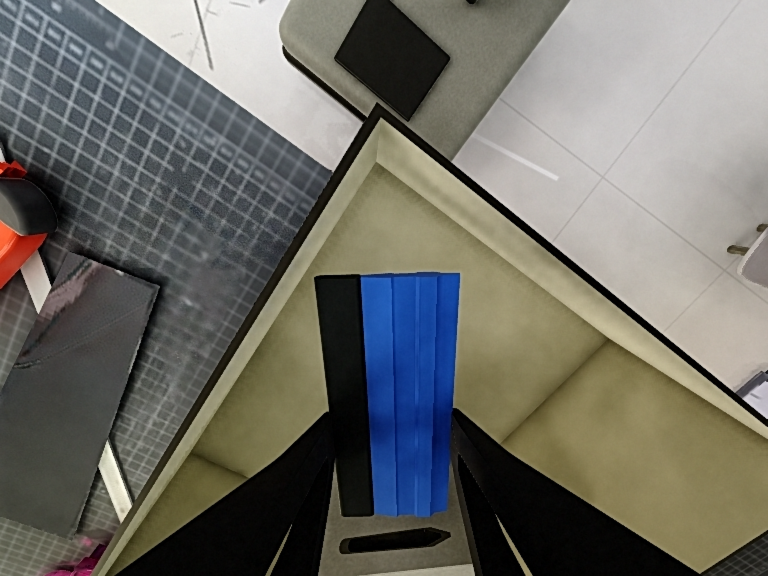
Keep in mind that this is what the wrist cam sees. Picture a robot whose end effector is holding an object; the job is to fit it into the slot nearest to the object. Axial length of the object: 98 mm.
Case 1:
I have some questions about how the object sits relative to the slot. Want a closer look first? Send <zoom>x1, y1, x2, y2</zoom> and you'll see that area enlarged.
<zoom>160, 126, 610, 576</zoom>
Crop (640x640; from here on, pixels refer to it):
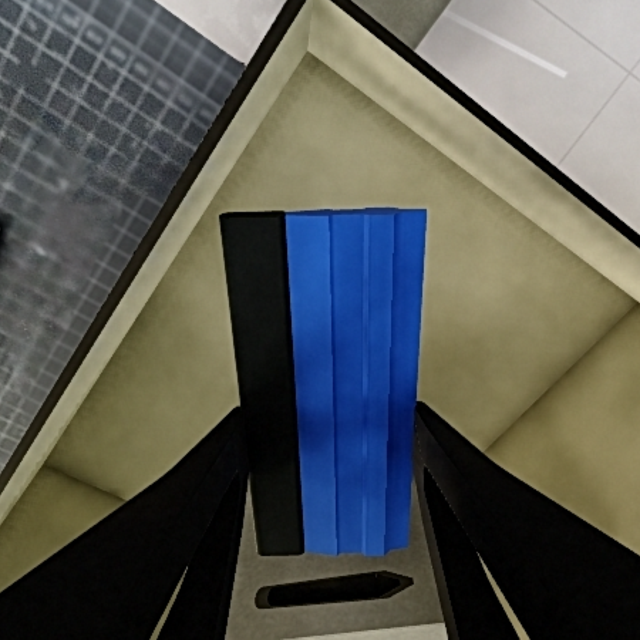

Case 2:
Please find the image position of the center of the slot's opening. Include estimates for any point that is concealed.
[333, 589]

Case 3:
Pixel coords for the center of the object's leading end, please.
[331, 546]

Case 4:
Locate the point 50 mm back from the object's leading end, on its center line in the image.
[327, 402]

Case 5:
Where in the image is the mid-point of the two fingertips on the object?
[329, 423]

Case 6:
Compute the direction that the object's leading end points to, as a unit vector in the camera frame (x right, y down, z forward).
[0.03, 0.95, 0.32]

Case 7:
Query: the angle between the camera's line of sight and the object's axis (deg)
34 degrees

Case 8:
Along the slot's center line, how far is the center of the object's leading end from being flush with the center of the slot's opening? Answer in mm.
32.6 mm

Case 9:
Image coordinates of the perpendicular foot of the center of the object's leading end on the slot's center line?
[316, 519]

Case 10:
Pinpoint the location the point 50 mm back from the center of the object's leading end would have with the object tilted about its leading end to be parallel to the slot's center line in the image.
[299, 405]

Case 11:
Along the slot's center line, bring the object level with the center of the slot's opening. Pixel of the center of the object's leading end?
[348, 619]

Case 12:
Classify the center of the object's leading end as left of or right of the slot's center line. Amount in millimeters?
Right, 2.6 mm

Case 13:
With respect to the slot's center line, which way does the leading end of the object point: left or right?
Left

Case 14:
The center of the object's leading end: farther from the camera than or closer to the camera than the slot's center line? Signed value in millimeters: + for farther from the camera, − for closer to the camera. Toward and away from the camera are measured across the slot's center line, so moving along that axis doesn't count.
-9.2
